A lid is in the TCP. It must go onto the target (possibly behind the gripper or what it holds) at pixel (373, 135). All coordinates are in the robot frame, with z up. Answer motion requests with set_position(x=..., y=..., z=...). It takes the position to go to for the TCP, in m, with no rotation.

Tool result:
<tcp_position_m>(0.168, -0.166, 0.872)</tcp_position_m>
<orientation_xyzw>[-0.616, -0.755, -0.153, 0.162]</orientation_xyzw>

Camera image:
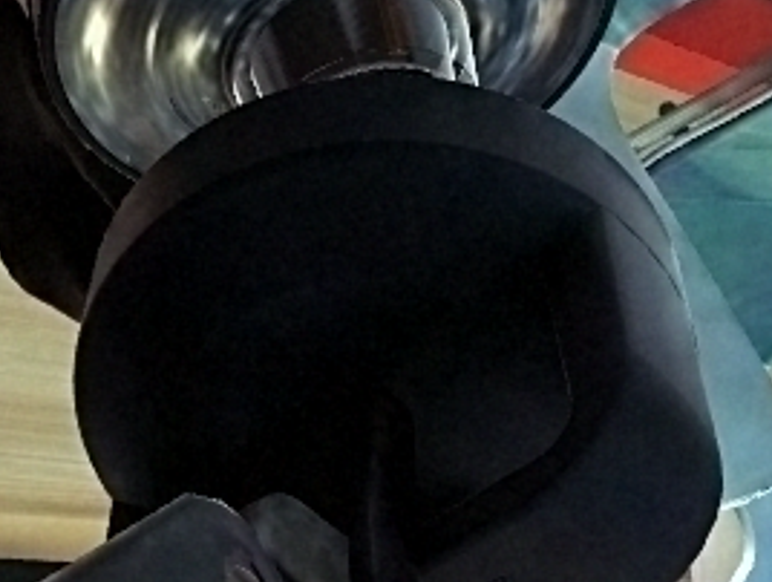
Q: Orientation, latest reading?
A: [-0.616, -0.755, -0.153, 0.162]
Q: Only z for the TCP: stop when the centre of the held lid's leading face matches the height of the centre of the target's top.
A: set_position(x=0.168, y=-0.166, z=0.854)
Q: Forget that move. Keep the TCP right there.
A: set_position(x=0.168, y=-0.166, z=0.872)
